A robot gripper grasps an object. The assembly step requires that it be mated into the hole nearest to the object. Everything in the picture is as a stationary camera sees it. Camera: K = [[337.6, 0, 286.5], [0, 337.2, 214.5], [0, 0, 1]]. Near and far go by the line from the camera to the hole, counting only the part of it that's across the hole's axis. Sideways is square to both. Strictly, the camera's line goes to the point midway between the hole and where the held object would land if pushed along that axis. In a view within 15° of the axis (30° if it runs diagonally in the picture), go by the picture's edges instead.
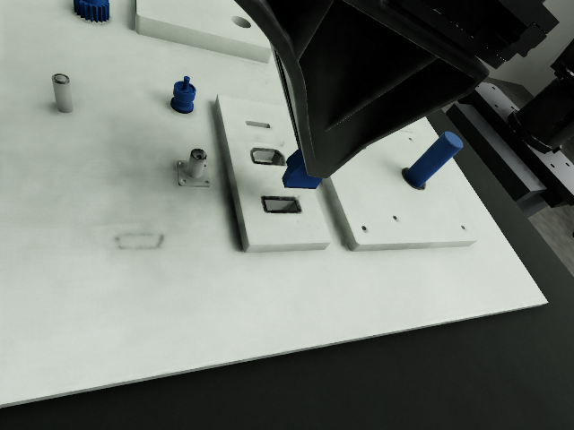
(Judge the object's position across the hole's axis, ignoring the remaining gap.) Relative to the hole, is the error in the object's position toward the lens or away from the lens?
Away from the lens
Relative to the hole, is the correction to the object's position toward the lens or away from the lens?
Toward the lens
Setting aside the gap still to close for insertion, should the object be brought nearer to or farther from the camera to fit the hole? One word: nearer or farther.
nearer
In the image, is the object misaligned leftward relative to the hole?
No
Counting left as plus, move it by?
1.9 mm
